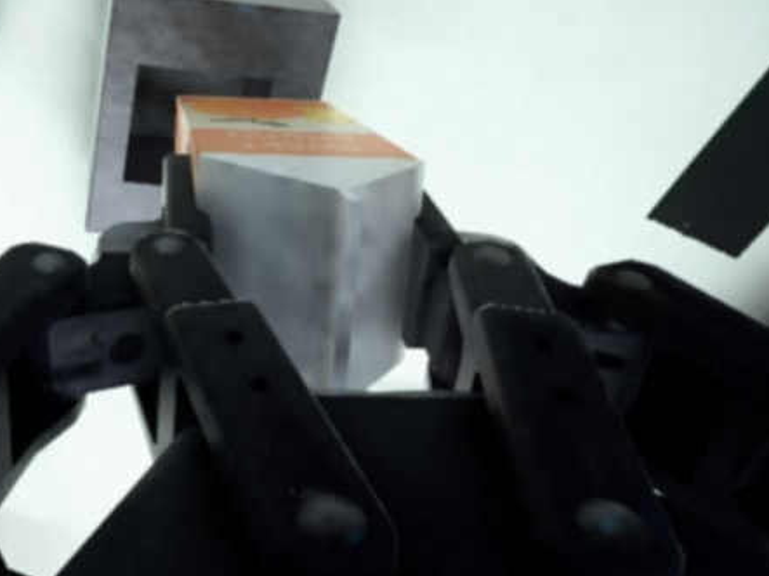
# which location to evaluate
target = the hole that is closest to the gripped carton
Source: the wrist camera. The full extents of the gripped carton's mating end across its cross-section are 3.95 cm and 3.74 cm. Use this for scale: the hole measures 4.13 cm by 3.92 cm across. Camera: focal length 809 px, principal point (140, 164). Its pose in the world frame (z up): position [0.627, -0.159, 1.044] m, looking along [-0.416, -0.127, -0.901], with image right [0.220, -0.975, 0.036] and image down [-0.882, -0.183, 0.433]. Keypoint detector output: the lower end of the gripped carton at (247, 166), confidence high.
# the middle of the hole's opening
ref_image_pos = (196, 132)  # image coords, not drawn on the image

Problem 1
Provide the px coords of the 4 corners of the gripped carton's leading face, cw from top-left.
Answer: (177, 95), (325, 100), (314, 234), (171, 229)

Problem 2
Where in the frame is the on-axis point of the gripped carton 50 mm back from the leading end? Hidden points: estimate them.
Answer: (279, 216)

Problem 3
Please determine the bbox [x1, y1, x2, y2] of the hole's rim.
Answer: [121, 64, 274, 194]

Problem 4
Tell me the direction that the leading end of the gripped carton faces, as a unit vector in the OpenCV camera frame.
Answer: [0.00, -0.21, 0.98]

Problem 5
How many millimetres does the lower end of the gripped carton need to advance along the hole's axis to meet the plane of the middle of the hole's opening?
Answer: 32.7 mm

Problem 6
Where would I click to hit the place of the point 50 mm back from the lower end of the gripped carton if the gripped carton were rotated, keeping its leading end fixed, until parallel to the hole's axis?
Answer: (283, 267)

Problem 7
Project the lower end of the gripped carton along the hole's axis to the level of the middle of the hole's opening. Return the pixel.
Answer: (230, 119)

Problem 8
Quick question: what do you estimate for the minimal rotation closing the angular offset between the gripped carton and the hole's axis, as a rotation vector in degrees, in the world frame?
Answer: [5, -13, 0]

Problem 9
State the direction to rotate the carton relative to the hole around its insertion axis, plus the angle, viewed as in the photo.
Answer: clockwise, 5°

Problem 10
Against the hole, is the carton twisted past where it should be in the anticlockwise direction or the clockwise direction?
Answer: anticlockwise

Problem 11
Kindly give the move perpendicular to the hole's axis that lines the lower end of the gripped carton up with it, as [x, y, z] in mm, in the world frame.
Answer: [-6.2, 9.4, 0.0]

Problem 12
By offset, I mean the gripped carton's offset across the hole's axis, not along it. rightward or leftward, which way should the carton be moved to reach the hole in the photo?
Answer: leftward

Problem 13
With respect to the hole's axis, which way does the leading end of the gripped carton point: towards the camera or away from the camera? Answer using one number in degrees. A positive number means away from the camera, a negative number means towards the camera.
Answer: 14

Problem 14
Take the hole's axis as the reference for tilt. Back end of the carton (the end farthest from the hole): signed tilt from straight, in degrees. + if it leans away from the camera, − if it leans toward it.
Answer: -14°

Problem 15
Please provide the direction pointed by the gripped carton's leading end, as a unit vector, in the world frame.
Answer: [-0.22, -0.08, -0.97]

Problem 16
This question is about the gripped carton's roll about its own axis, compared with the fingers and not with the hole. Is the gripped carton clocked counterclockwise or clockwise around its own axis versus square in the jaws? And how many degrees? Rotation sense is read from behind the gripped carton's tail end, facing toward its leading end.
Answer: 0 degrees

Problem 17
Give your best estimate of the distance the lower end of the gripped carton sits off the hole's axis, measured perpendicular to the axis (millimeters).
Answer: 11.3 mm
